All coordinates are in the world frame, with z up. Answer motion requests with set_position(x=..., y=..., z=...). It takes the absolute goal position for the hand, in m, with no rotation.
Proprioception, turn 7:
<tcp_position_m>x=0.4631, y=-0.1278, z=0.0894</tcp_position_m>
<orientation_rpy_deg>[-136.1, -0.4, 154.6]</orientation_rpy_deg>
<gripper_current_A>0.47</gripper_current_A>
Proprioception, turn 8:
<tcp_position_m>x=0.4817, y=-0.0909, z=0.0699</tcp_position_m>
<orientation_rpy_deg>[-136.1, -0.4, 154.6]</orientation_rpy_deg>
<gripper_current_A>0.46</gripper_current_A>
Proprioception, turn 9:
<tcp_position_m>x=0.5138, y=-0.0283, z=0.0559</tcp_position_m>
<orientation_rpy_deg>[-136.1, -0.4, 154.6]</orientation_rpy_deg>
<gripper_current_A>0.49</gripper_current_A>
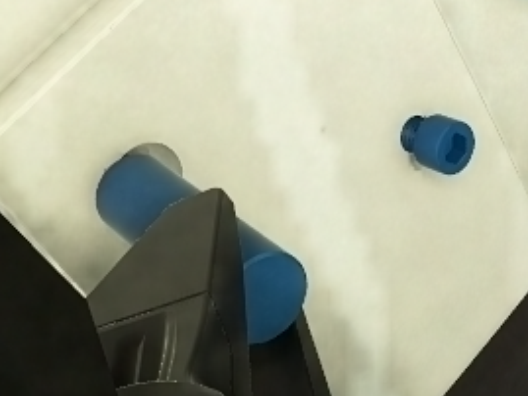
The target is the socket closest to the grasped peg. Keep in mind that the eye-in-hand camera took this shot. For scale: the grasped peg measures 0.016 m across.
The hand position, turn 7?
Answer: x=0.4631, y=-0.1278, z=0.0894
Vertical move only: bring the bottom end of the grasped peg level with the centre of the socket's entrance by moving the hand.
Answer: set_position(x=0.5138, y=-0.0283, z=0.0514)
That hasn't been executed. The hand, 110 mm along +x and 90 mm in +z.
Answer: set_position(x=0.6238, y=-0.0283, z=0.1459)
